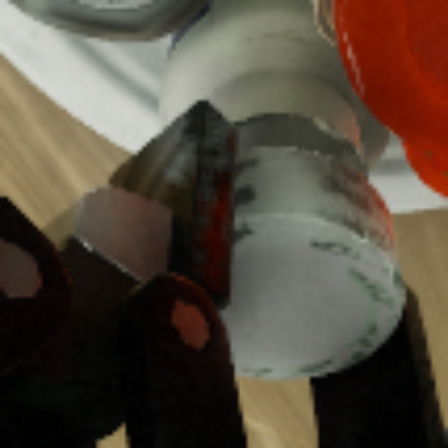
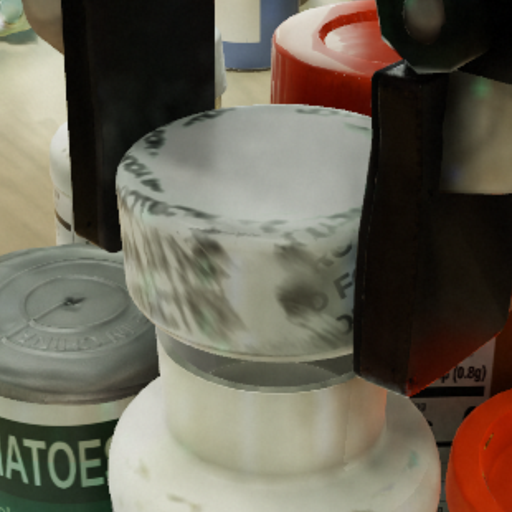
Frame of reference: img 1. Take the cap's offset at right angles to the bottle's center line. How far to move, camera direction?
3 mm toward the camera.
